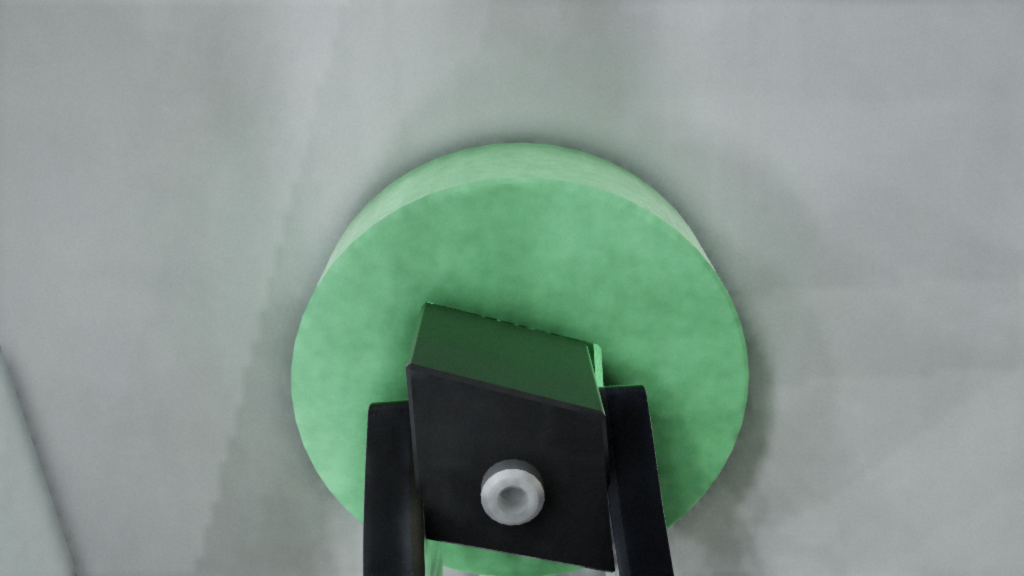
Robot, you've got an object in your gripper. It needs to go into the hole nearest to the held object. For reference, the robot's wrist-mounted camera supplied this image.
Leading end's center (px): (513, 393)
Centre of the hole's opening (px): (520, 399)
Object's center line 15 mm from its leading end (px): (514, 438)
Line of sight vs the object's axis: 24 degrees
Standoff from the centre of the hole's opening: 2.6 mm
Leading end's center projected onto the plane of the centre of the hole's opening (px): (512, 385)
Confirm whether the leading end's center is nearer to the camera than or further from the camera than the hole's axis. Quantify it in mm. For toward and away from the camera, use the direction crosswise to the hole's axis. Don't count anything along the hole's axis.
2.6 mm nearer
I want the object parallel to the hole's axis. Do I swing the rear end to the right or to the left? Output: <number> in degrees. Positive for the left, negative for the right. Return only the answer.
0
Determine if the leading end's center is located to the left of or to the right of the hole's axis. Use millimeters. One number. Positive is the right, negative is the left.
-1.1
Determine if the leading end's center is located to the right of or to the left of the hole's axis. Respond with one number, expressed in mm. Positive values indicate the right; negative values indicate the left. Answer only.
-1.1
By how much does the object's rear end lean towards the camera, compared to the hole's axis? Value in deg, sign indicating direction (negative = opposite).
+6
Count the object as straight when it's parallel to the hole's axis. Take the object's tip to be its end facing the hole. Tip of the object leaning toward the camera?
No
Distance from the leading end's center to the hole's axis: 2.8 mm
